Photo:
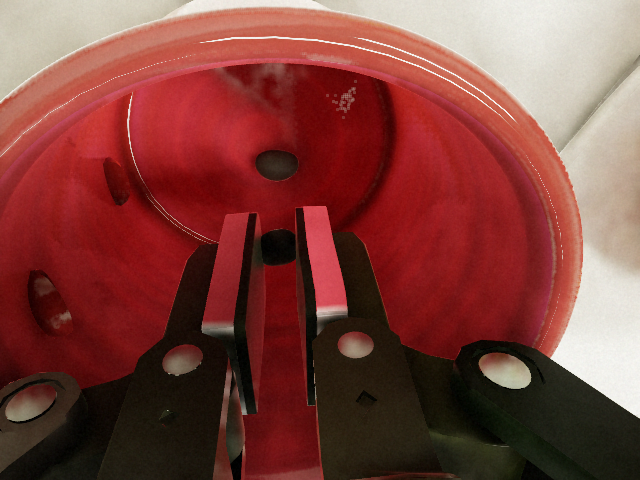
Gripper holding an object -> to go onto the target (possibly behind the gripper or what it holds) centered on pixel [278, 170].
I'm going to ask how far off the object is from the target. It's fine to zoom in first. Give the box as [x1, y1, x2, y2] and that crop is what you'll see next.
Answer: [180, 130, 350, 300]
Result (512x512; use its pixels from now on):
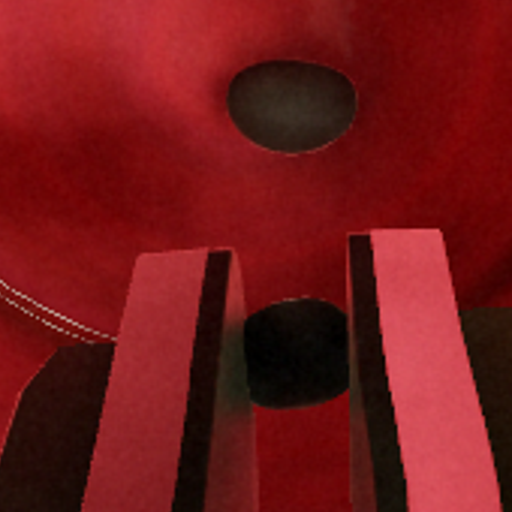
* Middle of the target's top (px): (297, 123)
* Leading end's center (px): (295, 336)
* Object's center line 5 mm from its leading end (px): (300, 382)
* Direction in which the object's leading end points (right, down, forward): [-0.14, -0.67, 0.73]
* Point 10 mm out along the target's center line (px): (304, 171)

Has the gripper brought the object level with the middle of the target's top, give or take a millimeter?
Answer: No
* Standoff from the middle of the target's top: 32.3 mm
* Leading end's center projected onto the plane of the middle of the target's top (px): (272, 146)
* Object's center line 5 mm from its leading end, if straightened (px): (299, 374)

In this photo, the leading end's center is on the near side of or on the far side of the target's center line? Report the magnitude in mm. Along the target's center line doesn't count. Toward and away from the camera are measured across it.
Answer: Far side, 2.1 mm
